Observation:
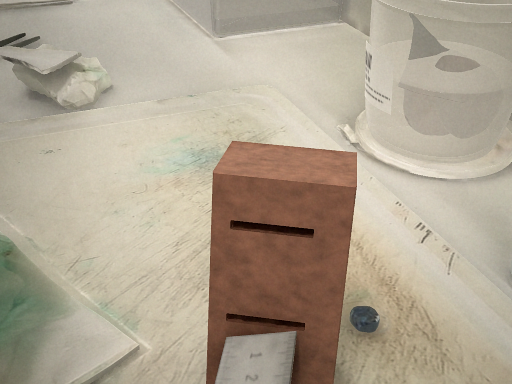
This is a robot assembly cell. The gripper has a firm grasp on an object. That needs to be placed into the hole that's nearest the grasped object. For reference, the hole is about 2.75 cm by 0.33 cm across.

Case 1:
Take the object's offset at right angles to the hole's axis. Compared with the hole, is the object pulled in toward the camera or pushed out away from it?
Pushed out
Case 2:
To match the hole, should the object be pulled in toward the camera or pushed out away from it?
Pulled in
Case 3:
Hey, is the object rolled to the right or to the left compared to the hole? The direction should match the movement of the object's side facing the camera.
left
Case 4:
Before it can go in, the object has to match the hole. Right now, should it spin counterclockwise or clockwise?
clockwise
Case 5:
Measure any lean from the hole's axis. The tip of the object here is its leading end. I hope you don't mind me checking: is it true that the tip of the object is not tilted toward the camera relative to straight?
No
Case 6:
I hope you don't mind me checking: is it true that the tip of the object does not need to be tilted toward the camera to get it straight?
Yes
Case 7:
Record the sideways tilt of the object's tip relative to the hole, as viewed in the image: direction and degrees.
Left, 2°
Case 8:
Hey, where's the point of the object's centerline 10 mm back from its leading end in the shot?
(257, 355)
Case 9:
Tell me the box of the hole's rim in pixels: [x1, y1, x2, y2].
[226, 313, 305, 331]
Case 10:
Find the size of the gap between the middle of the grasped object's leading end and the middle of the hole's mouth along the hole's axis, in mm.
1.7 mm
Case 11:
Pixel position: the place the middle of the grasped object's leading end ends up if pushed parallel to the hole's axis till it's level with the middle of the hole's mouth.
(261, 332)
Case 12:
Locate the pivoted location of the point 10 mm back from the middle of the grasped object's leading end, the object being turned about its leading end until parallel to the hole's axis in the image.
(257, 351)
